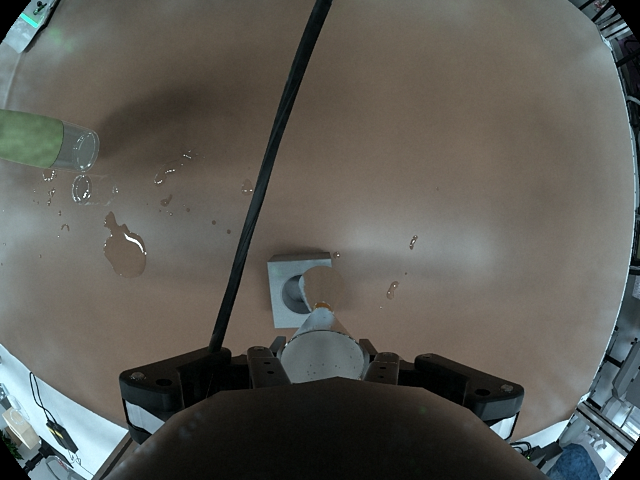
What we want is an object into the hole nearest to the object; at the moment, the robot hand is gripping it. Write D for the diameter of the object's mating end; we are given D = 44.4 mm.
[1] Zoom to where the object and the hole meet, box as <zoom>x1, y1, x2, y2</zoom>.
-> <zoom>210, 210, 430, 430</zoom>
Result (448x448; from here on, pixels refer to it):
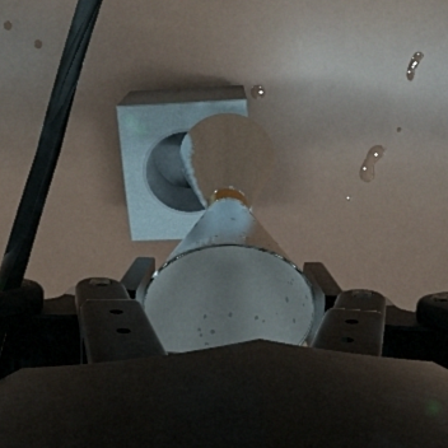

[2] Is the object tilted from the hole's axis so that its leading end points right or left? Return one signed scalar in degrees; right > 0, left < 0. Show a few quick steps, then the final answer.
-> Leading end at (227, 158)
50 mm back along its center line: (227, 207)
If it were straight, that would be at (229, 198)
The difference has a component of 0.7 px left
At about 2.65 px/mm, that's 0.7 / 2.65 = 0.3 mm
Its tail end leans asin(0.3 / 50) = 0° that way
So: 0

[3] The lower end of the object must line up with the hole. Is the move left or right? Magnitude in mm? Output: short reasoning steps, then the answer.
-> Leading end at (227, 158), hole at (188, 172)
Gap along the axis ≈ 28.1 mm
Pushed straight in, it lands at (226, 141)
Its miss has a component of 35.5 px right
Scale that way ≈ 1.92 px/mm
Offset = 35.5 / 1.92 = 18.5 mm
So: 18.5 mm left

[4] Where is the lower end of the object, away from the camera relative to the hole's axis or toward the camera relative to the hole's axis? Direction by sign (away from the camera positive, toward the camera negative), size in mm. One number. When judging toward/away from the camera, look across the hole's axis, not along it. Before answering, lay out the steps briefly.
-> Leading end at (227, 158), hole at (188, 172)
Gap along the axis ≈ 28.1 mm
Pushed straight in, it lands at (226, 141)
Its miss has a component of 34.1 px toward the camera
Scale that way ≈ 1.81 px/mm
Offset = 34.1 / 1.81 = 18.8 mm
So: -18.8

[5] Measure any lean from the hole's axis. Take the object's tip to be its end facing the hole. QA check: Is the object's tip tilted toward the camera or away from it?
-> The tip is tilted 4° toward the camera.

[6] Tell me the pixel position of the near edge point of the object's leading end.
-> (230, 112)

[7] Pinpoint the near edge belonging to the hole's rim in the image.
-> (191, 131)

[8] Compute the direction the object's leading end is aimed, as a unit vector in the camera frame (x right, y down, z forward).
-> [0.00, -0.20, 0.98]

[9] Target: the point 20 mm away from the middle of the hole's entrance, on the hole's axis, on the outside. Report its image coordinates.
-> (186, 186)
